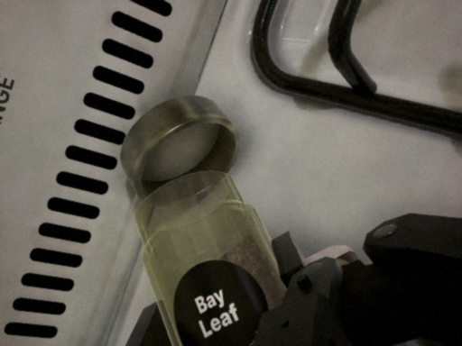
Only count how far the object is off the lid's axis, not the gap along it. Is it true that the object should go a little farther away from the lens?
No
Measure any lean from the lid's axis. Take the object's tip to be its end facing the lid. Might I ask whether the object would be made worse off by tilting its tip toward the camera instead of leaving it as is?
Yes
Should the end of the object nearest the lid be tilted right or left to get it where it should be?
left
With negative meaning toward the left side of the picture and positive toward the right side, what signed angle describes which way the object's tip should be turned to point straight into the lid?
-8°
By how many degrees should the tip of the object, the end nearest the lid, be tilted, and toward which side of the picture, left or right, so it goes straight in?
8° to the left
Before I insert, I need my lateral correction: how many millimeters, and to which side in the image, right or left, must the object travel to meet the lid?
9.2 mm, right
